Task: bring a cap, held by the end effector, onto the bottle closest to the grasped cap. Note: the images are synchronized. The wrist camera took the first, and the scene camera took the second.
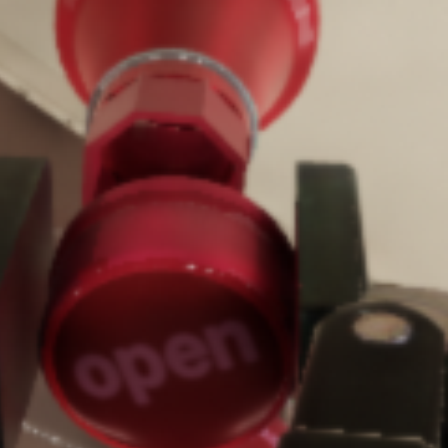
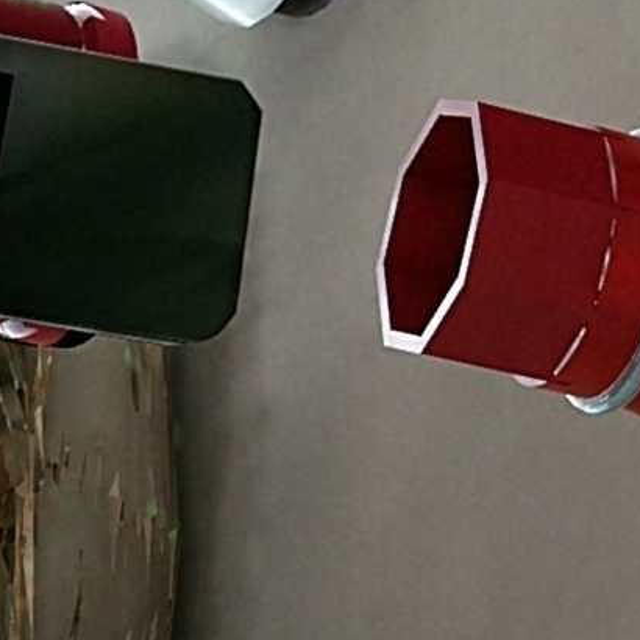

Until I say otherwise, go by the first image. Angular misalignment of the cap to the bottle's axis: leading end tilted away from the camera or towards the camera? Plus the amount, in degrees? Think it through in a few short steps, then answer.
If it were straight, the cap would be seen about 32° from end-on
It's seen about 31° from end-on
Its tail end leans 32 - 31 = 1° towards the camera, so its leading end points away from the camera
So: away, 1°

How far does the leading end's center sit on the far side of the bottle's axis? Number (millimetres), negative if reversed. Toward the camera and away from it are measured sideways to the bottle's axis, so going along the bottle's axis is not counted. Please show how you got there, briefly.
The first image: leading end at [176, 285], bottle at [163, 185]
The second image: leading end at [79, 177], bottle at [430, 224]
Let g be the gap along the axis, d the offset away from the first image's camera, and s the offset to the right in the first image
s ≈ 3.2 mm
In the first image it looks 11.7 mm out along the axis: 0.47 g + 0.89 d - 0.02 s = 11.7
In the second image it looks 30.1 mm out along the axis: 0.94 g - 0.01 d + 0.34 s = 30.1
Solving: g = 30.8 mm, d = -3.1 mm
So: -3.1
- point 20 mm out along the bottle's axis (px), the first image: [153, 256]
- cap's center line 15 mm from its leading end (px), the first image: [168, 353]
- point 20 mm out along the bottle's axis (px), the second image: [217, 174]
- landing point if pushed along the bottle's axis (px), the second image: [410, 254]
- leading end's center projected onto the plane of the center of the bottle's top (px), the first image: [188, 169]
